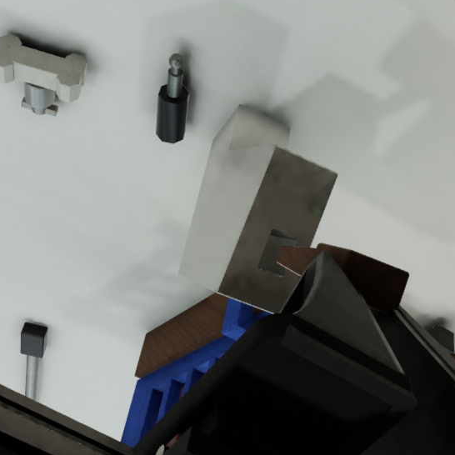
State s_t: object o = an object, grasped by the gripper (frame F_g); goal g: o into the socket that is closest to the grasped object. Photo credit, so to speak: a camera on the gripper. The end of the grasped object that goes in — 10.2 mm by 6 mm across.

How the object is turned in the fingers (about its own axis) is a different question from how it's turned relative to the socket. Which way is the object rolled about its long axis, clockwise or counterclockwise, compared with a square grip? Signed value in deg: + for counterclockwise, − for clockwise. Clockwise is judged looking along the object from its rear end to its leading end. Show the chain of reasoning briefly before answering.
Across its leading end, its midline runs from (283, 265) to (289, 247)
Square in the fingers, that would run from (282, 264) to (291, 248)
So it's rolled about 11° counterclockwise
Answer: 11
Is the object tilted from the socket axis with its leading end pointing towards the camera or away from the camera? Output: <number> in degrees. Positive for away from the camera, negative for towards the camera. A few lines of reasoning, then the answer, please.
If it were straight, the object would be seen about 21° from end-on
It's seen about 21° from end-on
Its rear end leans 21 - 21 = 0°
Answer: 0
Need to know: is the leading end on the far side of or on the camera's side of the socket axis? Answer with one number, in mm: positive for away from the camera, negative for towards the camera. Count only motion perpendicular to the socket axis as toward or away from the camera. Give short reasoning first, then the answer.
Leading end at (286, 256), socket at (277, 253)
Gap along the axis ≈ 18.4 mm
Pushed straight in, it lands at (267, 251)
Its miss has a component of 9.9 px towards the camera
Scale that way ≈ 2.82 px/mm
Offset = 9.9 / 2.82 = 3.5 mm
Answer: -3.5
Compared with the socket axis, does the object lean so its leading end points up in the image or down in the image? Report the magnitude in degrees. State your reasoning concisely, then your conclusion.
Leading end at (286, 256)
50 mm back along its center line: (355, 277)
If it were straight, that would be at (355, 274)
The difference has a component of 3.6 px down in the image
At about 4.02 px/mm, that's 3.6 / 4.02 = 0.9 mm
Its rear end leans asin(0.9 / 50) = 1° that way, so its leading end points up in the image
Answer: Up, 1°
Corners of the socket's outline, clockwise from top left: (272, 228), (297, 238), (282, 278), (256, 267)
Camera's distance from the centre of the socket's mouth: 26.0 cm
